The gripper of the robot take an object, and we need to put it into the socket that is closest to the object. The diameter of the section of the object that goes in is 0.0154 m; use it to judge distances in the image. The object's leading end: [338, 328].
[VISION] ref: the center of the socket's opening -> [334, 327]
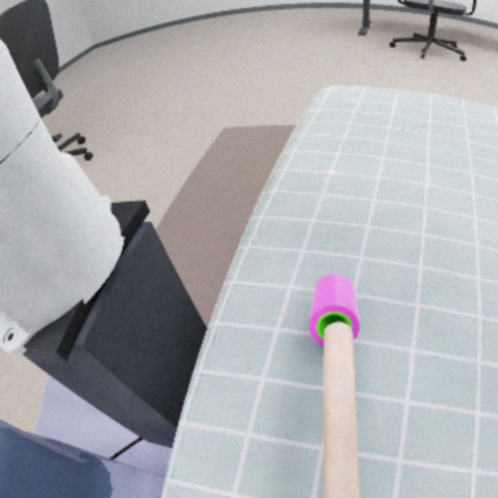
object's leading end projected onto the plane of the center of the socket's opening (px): [338, 324]
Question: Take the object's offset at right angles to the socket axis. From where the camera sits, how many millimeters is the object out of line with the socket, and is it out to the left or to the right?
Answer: 2.2 mm, to the right
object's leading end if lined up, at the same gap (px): [334, 331]
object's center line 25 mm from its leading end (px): [339, 366]
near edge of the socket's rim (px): [334, 314]
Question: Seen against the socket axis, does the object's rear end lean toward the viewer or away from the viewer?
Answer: away
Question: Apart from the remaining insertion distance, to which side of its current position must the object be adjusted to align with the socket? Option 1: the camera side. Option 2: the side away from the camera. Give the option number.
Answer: 2
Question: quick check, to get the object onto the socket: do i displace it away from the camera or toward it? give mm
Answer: away from the camera, 1.7 mm
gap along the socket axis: 4.1 mm
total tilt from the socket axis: 20°
